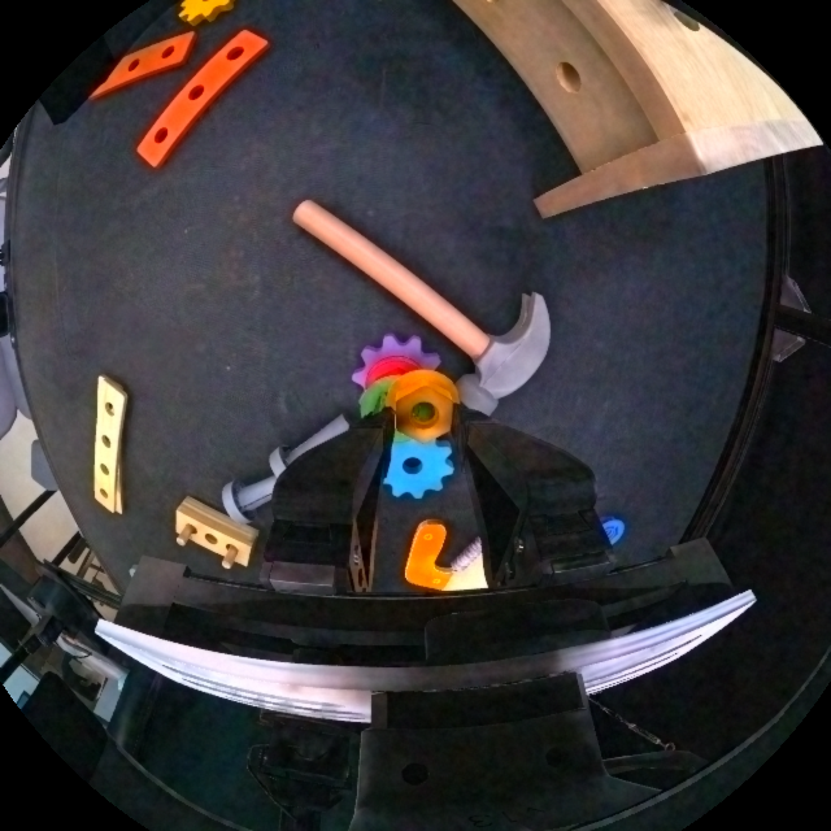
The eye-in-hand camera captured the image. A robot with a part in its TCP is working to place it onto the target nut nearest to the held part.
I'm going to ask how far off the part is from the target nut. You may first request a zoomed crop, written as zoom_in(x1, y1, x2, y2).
zoom_in(290, 300, 490, 500)
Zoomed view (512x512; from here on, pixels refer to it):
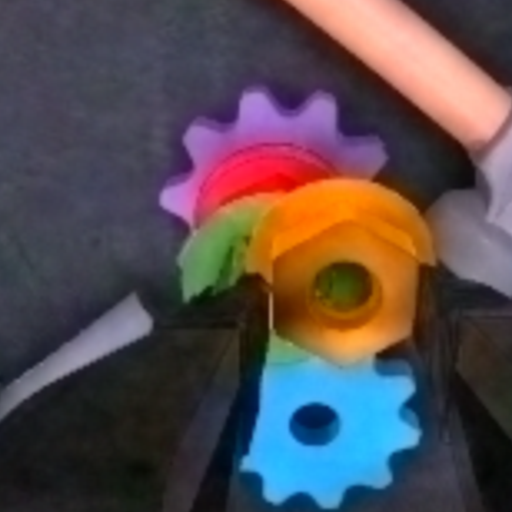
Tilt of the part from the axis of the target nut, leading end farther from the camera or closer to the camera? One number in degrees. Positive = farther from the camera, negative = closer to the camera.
0
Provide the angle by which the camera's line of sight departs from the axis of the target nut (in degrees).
23
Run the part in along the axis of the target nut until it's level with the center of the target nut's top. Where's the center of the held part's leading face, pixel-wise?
(340, 262)
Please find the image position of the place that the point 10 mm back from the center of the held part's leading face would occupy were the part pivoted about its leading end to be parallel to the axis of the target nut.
(343, 291)
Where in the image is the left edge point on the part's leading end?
(245, 271)
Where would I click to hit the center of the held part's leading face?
(341, 268)
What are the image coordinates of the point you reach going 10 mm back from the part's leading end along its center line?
(344, 291)
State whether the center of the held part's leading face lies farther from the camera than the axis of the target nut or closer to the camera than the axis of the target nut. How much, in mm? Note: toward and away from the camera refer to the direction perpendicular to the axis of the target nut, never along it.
4 mm closer
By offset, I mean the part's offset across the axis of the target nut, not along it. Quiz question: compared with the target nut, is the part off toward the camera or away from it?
Toward it
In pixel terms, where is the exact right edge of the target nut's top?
(368, 282)
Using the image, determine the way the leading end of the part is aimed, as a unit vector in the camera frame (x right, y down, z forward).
[-0.03, -0.41, 0.91]
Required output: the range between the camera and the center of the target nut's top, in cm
16.1 cm
